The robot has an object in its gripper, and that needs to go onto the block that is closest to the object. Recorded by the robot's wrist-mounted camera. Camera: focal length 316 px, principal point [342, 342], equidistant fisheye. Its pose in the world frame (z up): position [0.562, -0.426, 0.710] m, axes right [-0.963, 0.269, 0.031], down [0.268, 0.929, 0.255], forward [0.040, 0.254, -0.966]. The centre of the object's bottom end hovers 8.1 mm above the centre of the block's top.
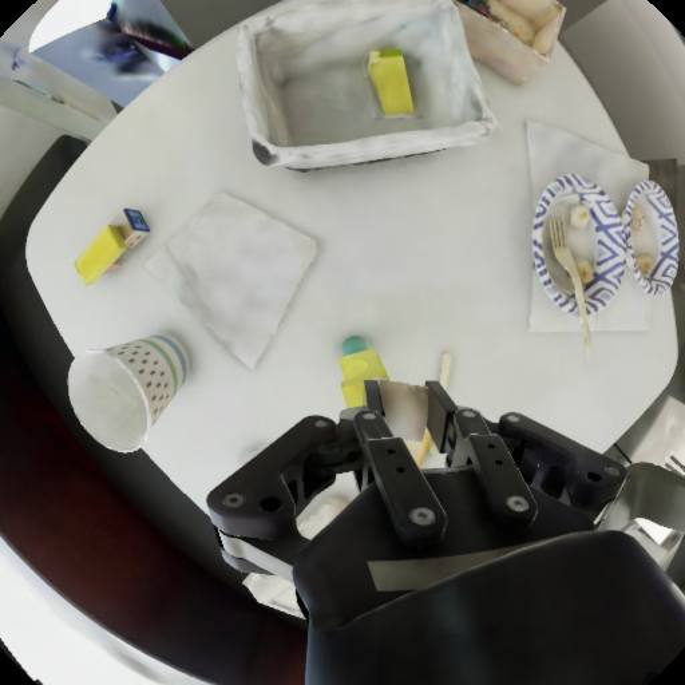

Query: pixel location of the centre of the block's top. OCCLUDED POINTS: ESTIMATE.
[370, 402]
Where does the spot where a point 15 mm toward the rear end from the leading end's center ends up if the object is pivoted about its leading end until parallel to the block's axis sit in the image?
[397, 416]
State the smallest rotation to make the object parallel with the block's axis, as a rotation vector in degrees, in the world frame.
[-18, 5, 0]
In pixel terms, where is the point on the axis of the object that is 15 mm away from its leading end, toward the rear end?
[397, 408]
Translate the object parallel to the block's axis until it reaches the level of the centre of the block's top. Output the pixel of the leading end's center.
[390, 399]
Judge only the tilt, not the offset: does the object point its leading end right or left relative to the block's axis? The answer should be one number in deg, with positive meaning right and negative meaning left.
-6
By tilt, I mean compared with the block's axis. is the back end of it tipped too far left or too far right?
right
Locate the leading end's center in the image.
[392, 404]
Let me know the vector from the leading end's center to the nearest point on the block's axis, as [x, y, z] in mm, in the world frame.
[12.2, -1.1, 0.0]
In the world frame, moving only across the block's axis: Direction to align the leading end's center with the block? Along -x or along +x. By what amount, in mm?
12.2 mm +x
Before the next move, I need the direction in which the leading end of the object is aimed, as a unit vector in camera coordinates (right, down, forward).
[-0.02, 0.07, 1.00]
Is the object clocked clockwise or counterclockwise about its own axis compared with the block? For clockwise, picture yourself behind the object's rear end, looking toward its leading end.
Clockwise
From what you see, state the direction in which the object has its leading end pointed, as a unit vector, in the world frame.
[0.08, 0.32, -0.95]
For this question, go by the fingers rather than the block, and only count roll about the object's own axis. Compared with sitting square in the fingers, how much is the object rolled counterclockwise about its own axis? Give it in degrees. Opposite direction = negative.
-10
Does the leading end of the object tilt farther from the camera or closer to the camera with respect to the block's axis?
Farther
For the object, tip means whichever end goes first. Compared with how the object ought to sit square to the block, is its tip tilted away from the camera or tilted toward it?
Away from the camera
